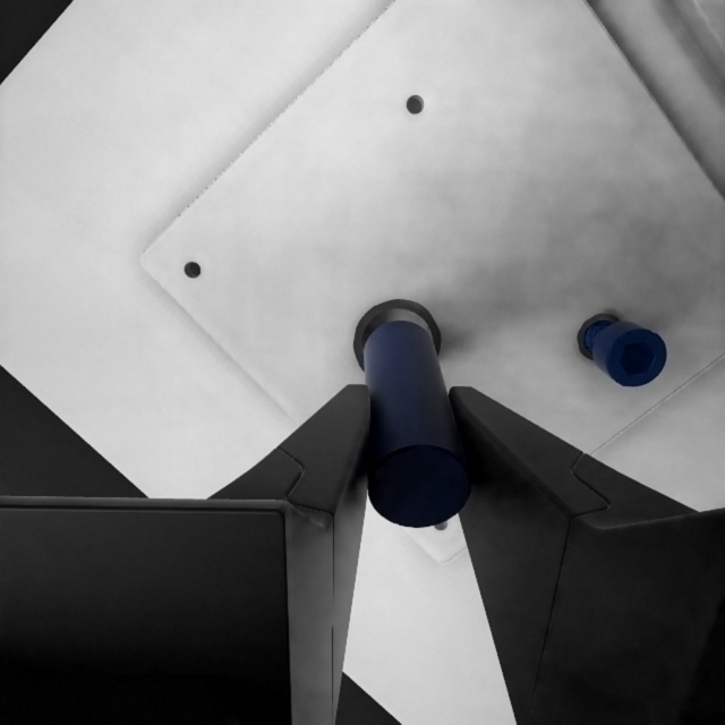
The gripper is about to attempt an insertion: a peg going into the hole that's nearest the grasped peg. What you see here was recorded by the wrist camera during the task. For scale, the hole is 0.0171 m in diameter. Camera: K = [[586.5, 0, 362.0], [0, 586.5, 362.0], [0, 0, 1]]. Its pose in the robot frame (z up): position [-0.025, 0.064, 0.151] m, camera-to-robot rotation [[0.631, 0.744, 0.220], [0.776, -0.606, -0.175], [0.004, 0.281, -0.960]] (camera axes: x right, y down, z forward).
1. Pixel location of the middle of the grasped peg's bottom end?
(399, 352)
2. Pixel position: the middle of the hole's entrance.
(397, 343)
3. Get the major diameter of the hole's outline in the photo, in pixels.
71 px
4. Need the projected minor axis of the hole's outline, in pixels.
68 px
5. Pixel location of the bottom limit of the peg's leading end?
(398, 383)
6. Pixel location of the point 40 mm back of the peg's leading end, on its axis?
(414, 455)
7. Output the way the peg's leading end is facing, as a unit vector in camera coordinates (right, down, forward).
[-0.01, -0.45, 0.89]
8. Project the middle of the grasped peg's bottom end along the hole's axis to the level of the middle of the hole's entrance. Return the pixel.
(397, 344)
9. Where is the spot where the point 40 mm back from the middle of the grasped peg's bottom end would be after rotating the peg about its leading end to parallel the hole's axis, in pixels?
(414, 417)
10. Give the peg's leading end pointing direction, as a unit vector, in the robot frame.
[-0.14, 0.11, -0.98]
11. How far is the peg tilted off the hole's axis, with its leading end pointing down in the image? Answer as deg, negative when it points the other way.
-10
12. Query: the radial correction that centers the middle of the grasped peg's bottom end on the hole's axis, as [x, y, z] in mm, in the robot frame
[-0.2, 0.1, 0.0]
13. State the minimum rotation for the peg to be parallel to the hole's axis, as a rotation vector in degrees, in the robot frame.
[-6, -8, 0]
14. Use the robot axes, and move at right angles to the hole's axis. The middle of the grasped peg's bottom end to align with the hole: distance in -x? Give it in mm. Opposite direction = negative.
0.2
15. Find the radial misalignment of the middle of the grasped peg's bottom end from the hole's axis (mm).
0.2 mm
